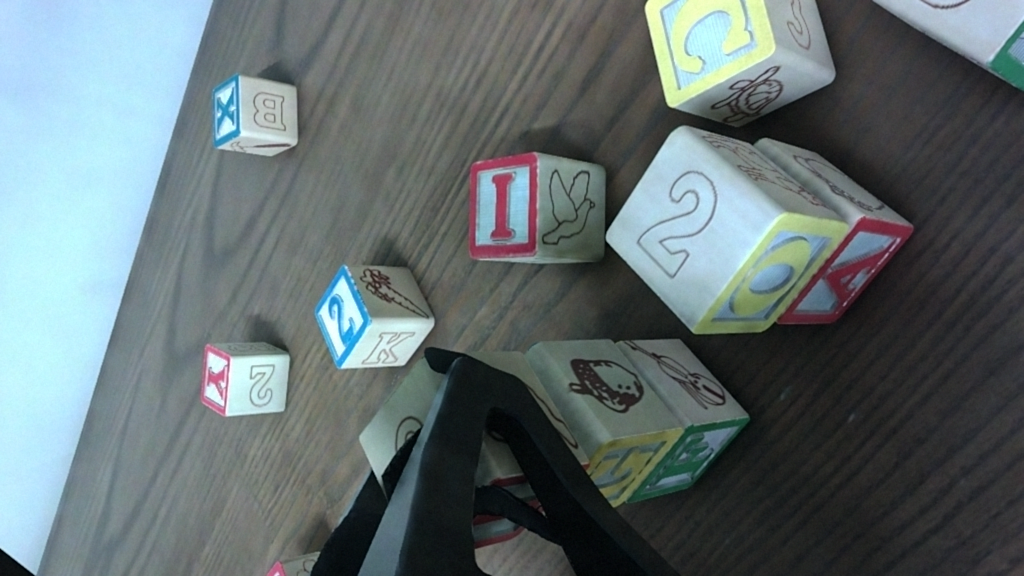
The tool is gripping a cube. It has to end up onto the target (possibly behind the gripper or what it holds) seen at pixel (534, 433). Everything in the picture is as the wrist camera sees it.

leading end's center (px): (520, 444)
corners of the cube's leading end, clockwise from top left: (525, 351), (595, 463), (515, 538), (456, 429)
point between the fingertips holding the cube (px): (446, 418)
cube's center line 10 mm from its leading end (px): (489, 449)
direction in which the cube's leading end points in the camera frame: [0.68, 0.05, 0.73]
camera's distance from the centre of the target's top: 18.7 cm

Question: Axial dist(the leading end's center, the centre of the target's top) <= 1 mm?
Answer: no
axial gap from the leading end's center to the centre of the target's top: 7 mm
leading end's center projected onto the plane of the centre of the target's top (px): (541, 441)

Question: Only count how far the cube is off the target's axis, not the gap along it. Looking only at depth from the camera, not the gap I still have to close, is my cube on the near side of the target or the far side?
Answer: It's on the near side.

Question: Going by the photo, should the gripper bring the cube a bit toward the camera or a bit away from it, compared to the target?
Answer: A bit away from the camera, 2 mm.

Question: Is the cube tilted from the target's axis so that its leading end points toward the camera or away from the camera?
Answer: away

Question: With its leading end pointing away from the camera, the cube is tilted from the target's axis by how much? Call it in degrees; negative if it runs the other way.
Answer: 4

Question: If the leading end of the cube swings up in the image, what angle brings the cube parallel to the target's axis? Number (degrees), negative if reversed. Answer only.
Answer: 1

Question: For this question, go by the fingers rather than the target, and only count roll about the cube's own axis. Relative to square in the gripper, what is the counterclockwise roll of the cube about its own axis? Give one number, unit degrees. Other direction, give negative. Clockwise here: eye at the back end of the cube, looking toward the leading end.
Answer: 1

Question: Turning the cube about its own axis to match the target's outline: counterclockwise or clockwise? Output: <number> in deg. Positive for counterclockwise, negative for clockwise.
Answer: 5

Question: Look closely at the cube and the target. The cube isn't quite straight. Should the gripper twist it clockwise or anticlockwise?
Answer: anticlockwise
